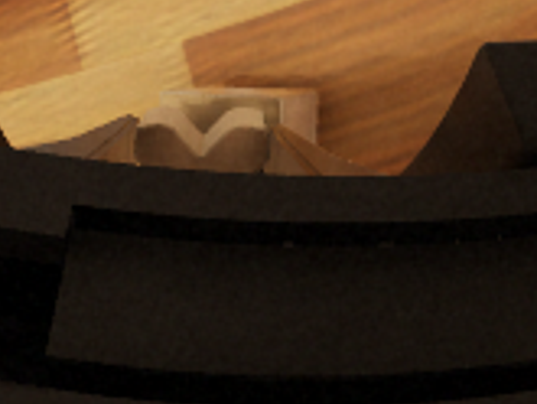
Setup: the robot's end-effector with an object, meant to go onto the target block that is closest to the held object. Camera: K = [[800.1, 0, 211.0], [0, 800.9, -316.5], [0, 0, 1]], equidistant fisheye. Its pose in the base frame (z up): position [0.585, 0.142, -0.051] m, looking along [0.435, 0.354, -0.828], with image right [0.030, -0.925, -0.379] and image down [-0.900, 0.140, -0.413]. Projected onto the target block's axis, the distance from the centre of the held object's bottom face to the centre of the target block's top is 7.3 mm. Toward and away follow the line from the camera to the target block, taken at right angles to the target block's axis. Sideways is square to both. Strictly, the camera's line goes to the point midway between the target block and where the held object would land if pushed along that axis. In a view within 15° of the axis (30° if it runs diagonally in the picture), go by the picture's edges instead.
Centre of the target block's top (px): x=215, y=159
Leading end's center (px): x=202, y=162
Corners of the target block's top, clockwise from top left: x=157, y=90, x=282, y=96, x=278, y=229, x=152, y=215
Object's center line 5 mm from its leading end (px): x=201, y=167
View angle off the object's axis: 13 degrees
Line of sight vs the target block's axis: 23 degrees
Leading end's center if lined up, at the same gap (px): x=202, y=163
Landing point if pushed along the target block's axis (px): x=215, y=158

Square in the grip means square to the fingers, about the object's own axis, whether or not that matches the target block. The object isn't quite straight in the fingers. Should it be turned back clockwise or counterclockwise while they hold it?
It should be turned back clockwise, 3 degrees.

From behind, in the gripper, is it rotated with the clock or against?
against

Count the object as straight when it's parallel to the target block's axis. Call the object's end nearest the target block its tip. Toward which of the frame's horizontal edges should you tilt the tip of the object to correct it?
Toward the bottom edge

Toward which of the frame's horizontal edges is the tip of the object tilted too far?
Toward the top edge

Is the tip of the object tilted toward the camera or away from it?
away

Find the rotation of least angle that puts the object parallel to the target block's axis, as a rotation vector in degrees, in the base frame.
[-22, 4, 0]

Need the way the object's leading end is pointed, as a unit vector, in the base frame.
[0.07, 0.37, -0.93]

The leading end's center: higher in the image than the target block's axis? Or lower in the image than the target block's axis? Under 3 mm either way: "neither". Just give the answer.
neither
